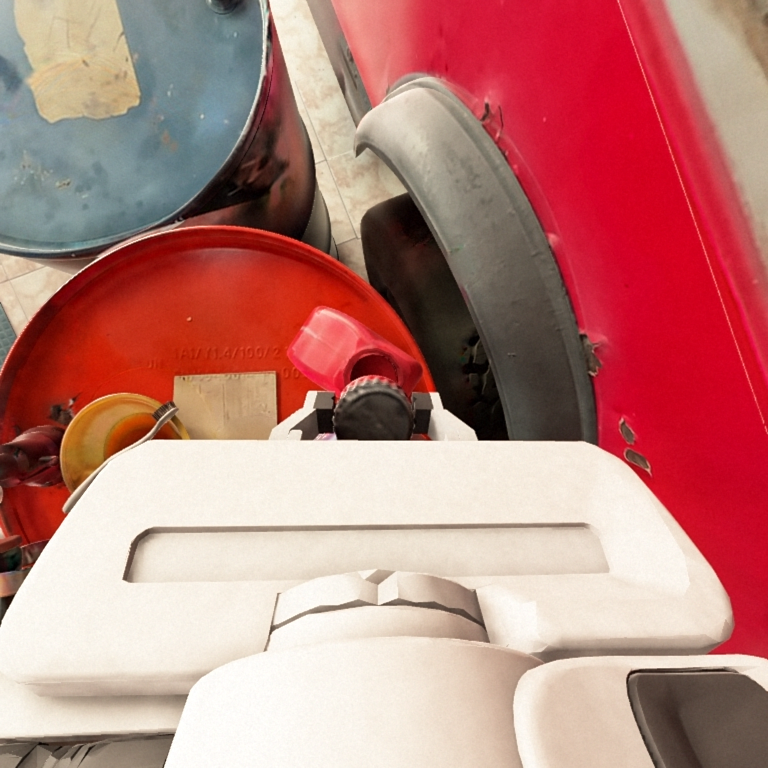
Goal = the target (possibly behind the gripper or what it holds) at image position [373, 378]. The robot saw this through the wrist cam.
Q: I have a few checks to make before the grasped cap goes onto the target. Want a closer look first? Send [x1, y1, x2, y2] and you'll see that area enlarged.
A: [280, 310, 490, 520]
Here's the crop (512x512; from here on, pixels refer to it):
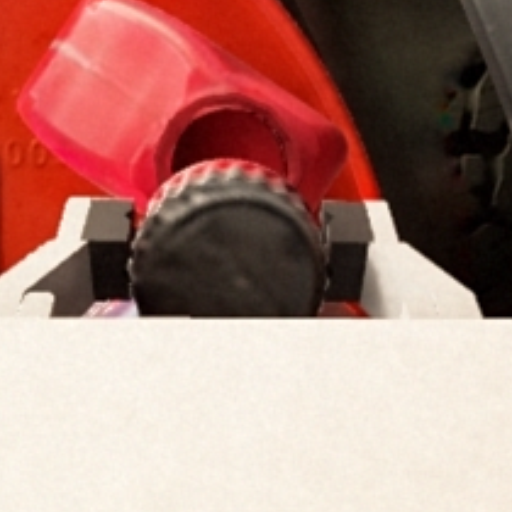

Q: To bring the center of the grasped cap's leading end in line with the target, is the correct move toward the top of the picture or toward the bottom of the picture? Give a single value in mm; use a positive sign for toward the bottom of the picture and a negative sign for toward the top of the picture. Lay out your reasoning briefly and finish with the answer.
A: Leading end at [228, 251], target at [227, 166]
Gap along the axis ≈ 14.7 mm
Pushed straight on, it lands at [227, 244]
Its miss has a component of 78.2 px toward the bottom of the picture
Scale that way ≈ 3.84 px/mm
Offset = 78.2 / 3.84 = 20.4 mm
Final answer: -20.4

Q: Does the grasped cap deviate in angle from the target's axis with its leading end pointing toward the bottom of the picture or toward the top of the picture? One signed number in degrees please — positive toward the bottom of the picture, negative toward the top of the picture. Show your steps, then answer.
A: Leading end at [228, 251]
20 mm back along its center line: [228, 271]
If it were straight, that would be at [228, 262]
The difference has a component of 8.3 px toward the bottom of the picture
At about 4.64 px/mm, that's 8.3 / 4.64 = 1.8 mm
Its back end leans asin(1.8 / 20) = 5° that way, so its leading end points toward the top of the picture
Final answer: -5

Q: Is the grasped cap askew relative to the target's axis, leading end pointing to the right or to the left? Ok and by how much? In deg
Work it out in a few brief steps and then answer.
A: Leading end at [228, 251]
20 mm back along its center line: [228, 271]
If it were straight, that would be at [228, 262]
The difference has a component of 0.1 px to the right
At about 4.66 px/mm, that's 0.1 / 4.66 = 0.0 mm
Its back end leans asin(0.0 / 20) = 0° that way
Final answer: 0 degrees

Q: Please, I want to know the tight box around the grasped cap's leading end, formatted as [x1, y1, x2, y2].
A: [135, 160, 319, 340]

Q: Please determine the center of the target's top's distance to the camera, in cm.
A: 19.7 cm

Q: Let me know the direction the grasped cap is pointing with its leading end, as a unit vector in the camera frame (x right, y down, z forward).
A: [-0.04, -0.12, 0.99]

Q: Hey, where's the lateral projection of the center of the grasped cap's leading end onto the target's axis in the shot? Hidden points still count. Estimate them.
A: [227, 167]
